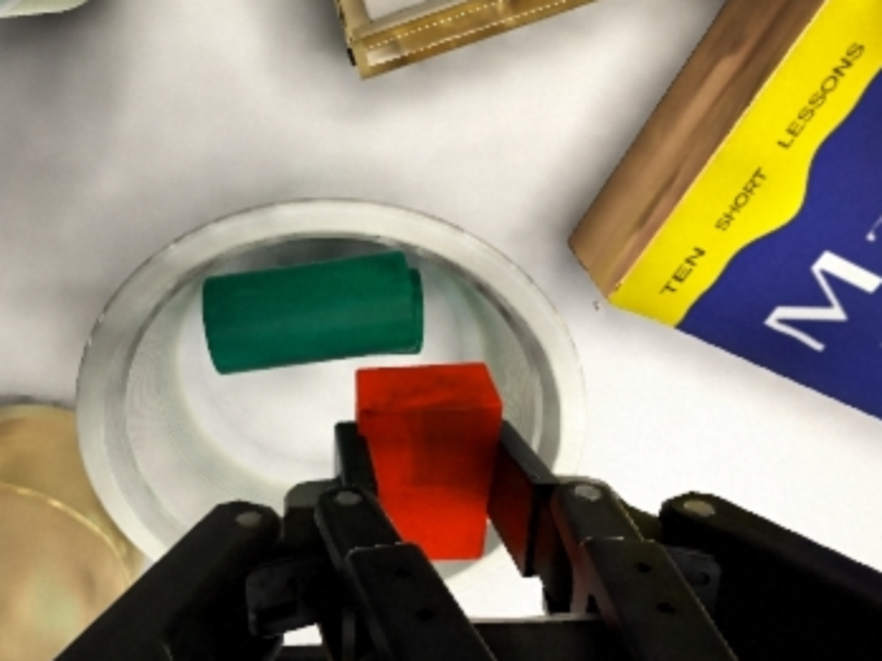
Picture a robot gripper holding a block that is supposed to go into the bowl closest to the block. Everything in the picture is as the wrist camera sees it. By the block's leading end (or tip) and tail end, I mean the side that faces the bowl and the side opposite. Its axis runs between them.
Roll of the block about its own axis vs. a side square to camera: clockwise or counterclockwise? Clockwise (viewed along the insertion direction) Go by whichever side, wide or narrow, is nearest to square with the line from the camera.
Clockwise

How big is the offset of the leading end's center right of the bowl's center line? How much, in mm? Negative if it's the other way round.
24.8

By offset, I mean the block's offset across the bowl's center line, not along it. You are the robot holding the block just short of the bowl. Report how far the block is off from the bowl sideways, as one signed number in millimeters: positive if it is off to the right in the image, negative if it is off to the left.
+24.8 mm

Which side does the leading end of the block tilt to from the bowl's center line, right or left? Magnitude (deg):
0.6° left

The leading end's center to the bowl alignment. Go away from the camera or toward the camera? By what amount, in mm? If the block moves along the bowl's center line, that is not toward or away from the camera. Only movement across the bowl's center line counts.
14.6 mm away

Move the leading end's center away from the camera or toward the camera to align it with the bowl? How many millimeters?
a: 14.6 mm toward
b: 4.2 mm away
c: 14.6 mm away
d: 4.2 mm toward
c

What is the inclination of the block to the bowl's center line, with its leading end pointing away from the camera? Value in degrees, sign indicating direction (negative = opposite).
0.6

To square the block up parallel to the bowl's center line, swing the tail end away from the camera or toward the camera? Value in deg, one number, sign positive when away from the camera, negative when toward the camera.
0.6

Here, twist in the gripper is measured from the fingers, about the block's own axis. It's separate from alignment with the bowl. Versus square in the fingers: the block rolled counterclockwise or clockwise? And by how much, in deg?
1.6° counterclockwise
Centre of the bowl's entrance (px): (329, 448)
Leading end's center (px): (415, 441)
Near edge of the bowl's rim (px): (304, 232)
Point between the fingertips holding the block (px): (417, 453)
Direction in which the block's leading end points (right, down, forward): [0.00, -0.46, 0.89]
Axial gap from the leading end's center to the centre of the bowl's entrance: 18.6 mm
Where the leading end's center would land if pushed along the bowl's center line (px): (408, 403)
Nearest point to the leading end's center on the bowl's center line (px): (328, 489)
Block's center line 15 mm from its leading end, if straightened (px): (422, 477)
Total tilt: 0.9°
